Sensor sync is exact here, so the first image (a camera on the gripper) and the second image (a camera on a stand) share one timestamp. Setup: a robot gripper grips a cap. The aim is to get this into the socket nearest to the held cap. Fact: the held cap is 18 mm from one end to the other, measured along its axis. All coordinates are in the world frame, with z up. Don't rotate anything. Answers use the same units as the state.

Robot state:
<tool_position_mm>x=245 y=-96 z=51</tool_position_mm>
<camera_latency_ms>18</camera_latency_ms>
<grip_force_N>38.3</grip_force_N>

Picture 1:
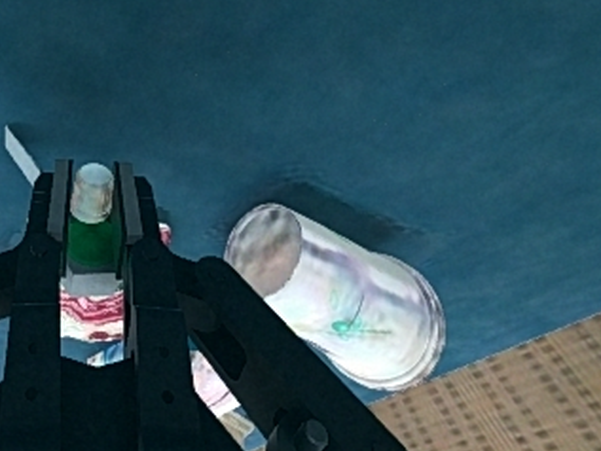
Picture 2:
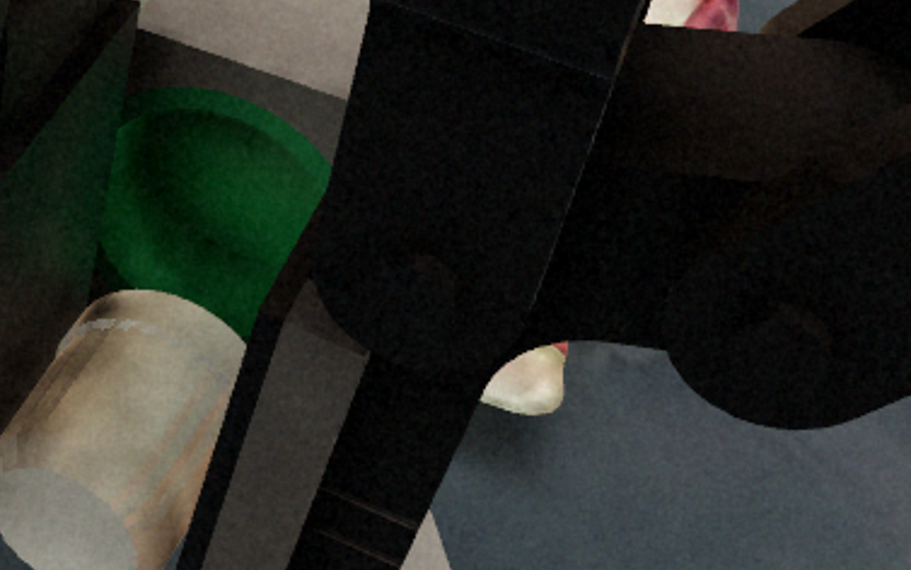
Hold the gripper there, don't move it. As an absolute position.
x=245 y=-96 z=51
